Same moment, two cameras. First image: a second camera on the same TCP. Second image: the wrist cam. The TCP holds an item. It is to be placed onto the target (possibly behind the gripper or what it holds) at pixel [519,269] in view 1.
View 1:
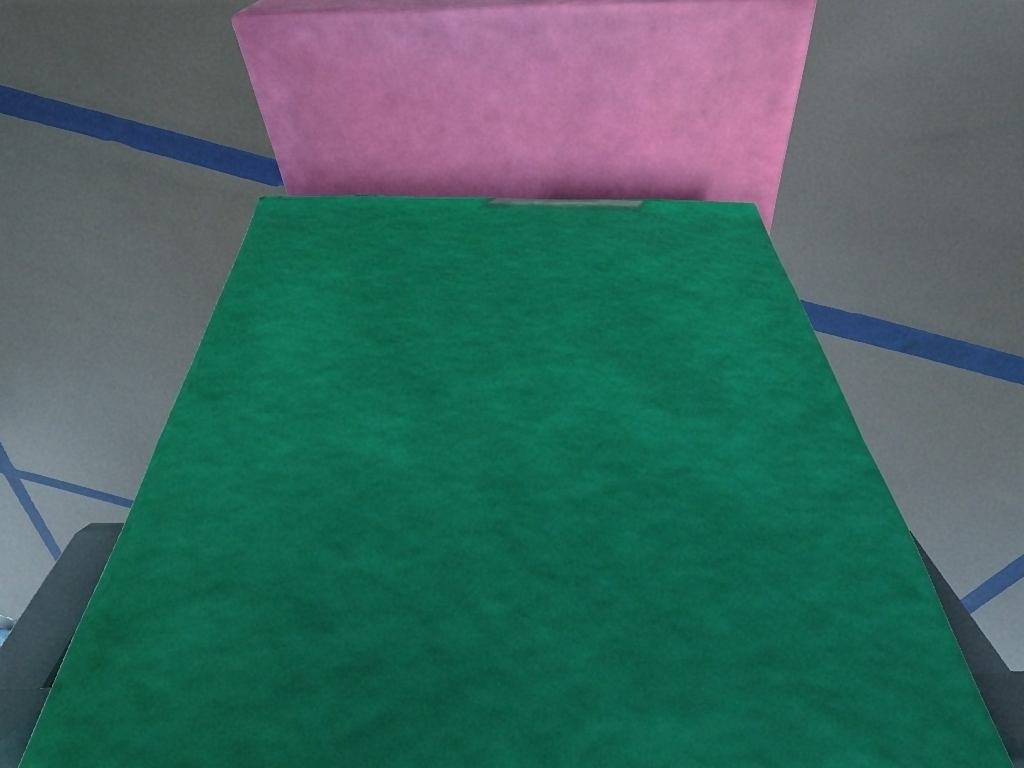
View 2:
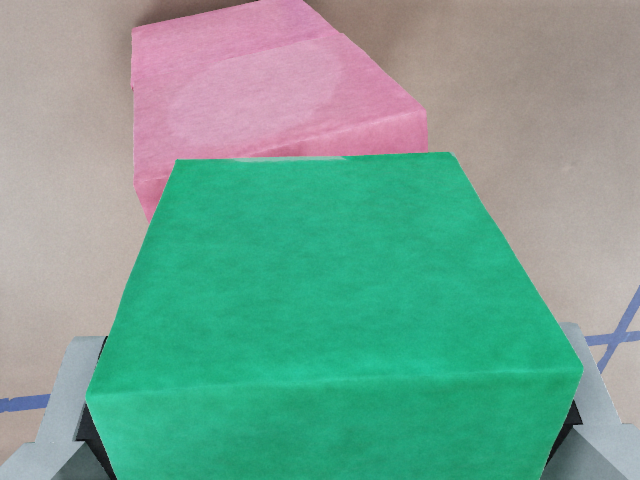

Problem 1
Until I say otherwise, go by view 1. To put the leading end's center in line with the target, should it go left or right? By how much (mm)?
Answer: Left, 2.7 mm
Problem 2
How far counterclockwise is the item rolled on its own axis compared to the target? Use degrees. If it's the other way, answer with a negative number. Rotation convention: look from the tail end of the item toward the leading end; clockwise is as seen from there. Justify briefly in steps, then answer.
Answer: Across its leading end, its midline runs from (304, 392) to (699, 390)
Matched to the target, that would run from (309, 409) to (704, 373)
So it's rolled about 7° clockwise
Answer: -7
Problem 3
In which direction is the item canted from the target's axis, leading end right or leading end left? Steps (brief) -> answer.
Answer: Leading end at (505, 391)
30 mm back along its center line: (519, 638)
If it were straight, that would be at (437, 627)
The difference has a component of 82.3 px right
At about 11.38 px/mm, that's 82.3 / 11.38 = 7.2 mm
Its tail end leans asin(7.2 / 30) = 14° that way, so its leading end points left
Answer: Left
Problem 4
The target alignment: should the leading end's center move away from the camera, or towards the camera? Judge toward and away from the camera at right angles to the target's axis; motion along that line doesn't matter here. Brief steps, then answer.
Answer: View 1: leading end at (505, 391), target at (519, 269)
View 2: leading end at (317, 277), target at (308, 266)
Let g be the gap along the axis, d the offset away from view 1's camera, and s the offset to the right in view 1
s ≈ 2.7 mm
In view 1 it looks 14.0 mm out along the axis: 0.59 g + 0.81 d - 0.02 s = 14.0
In view 2 it looks 2.7 mm out along the axis: 0.64 g - 0.69 d - 0.34 s = 2.7
Solving: g = 13.6 mm, d = 7.4 mm
Answer: Towards
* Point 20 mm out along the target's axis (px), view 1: (483, 377)
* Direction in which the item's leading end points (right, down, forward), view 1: [-0.05, -0.72, 0.69]
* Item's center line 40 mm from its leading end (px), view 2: (319, 462)
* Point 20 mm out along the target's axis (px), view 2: (332, 328)
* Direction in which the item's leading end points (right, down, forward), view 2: [-0.01, -0.56, 0.83]
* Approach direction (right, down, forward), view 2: [-0.25, -0.56, 0.79]
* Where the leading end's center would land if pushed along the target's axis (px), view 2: (301, 237)
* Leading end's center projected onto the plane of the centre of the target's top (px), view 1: (526, 319)
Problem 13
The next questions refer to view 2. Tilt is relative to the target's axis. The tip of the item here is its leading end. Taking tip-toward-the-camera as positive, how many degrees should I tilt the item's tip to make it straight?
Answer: 5 degrees
